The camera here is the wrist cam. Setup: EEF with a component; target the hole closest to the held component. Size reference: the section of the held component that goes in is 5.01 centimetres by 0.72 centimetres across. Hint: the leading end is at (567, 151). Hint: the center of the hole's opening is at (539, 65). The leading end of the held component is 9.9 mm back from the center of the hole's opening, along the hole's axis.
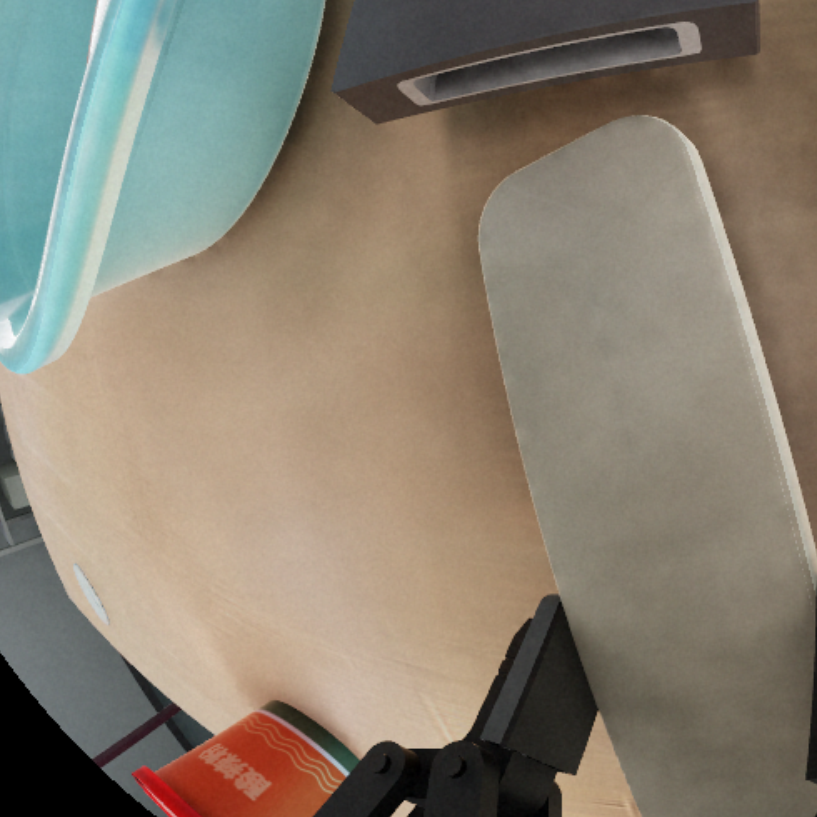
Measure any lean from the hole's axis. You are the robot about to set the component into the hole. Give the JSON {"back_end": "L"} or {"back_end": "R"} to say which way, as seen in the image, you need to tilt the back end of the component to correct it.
{"back_end": "L"}
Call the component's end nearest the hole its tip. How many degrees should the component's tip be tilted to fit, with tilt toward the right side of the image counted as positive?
11°
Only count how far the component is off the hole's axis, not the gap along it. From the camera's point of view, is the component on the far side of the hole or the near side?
The far side
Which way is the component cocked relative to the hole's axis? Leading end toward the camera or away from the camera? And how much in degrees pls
3° away
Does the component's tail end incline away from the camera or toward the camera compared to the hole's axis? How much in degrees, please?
3° toward
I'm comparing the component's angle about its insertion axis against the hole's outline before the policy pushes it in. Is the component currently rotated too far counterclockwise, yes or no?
Yes.
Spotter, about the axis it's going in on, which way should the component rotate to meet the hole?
Clockwise
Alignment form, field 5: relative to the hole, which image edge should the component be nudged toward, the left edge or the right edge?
Left edge
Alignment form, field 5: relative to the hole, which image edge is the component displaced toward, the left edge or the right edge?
Right edge
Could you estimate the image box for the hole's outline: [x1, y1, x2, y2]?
[408, 25, 682, 102]
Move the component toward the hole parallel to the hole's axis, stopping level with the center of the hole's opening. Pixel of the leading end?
(567, 108)
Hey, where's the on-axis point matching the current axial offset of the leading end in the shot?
(537, 111)
